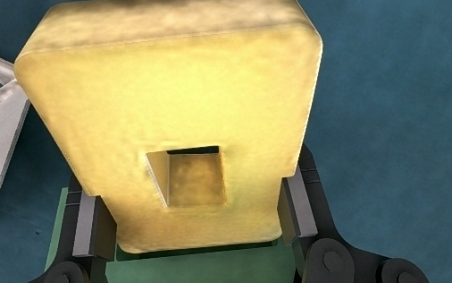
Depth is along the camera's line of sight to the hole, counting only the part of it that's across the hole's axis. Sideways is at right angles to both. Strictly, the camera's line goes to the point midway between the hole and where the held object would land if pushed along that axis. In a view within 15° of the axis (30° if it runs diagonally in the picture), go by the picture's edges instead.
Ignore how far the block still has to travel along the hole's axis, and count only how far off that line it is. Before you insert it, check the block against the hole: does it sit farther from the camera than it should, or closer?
Closer

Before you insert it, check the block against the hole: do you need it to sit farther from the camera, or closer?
Farther

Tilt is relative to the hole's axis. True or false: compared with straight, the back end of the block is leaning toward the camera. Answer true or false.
false

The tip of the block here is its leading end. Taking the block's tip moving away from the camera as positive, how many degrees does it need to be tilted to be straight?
7°

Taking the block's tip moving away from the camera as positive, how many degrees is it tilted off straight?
-7°

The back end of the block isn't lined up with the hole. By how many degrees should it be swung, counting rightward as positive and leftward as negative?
-8°

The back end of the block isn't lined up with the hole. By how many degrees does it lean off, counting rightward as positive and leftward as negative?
+8°

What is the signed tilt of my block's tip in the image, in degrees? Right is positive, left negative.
-8°

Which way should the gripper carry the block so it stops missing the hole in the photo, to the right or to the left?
It should carry it to the left.

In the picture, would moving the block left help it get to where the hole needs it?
Yes

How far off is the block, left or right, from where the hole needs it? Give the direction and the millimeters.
2.6 mm right
